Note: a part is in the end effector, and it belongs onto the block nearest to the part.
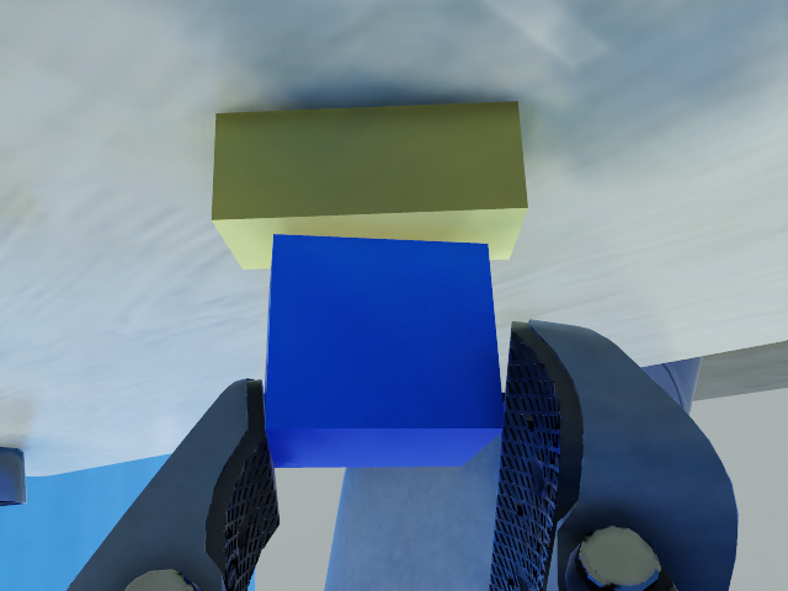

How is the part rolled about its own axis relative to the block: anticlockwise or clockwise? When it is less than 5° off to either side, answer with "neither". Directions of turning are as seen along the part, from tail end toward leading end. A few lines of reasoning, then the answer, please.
Across its leading end, its midline runs from x=268, y=268 to x=470, y=276
Matched to the block, that would run from x=269, y=276 to x=473, y=268
So it's rolled about 10° clockwise
Answer: clockwise

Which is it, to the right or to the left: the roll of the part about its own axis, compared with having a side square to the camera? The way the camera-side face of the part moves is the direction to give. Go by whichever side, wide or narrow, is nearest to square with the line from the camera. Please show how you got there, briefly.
Across its leading end, its midline runs from x=268, y=268 to x=470, y=276
Square to the camera, that would run from x=269, y=274 to x=472, y=270
So it's rolled about 7° to the right
Answer: right

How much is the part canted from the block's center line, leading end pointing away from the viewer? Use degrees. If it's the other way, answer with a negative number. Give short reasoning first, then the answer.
If it were straight, the part would be seen about 71° from end-on
It's seen about 63° from end-on
Its tail end leans 71 - 63 = 8° toward the viewer, so its leading end points away from the viewer
Answer: 8

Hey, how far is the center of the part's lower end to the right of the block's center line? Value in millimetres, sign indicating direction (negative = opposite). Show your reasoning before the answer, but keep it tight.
Leading end at x=371, y=272, block at x=372, y=241
Gap along the axis ≈ 5.0 mm
Pushed straight on, it lands at x=370, y=246
Its miss has a component of 2.4 px to the left
Scale that way ≈ 5.52 px/mm
Offset = 2.4 / 5.52 = 0.4 mm
Answer: -0.4

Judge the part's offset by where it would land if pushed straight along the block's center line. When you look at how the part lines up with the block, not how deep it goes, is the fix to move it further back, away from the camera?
No

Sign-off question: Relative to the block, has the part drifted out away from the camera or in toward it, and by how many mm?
Out away from the camera, 2.6 mm

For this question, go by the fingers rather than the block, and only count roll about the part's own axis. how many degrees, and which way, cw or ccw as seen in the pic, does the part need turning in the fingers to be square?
9° ccw

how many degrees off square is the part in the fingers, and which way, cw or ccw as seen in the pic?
9° cw
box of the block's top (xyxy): [210, 207, 529, 269]
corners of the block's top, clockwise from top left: x=210, y=220, x=529, y=207, x=509, y=259, x=242, y=269
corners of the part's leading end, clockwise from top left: x=267, y=233, x=488, y=243, x=455, y=304, x=268, y=298
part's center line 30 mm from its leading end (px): x=374, y=436
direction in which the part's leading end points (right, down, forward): [-0.03, -0.91, 0.42]
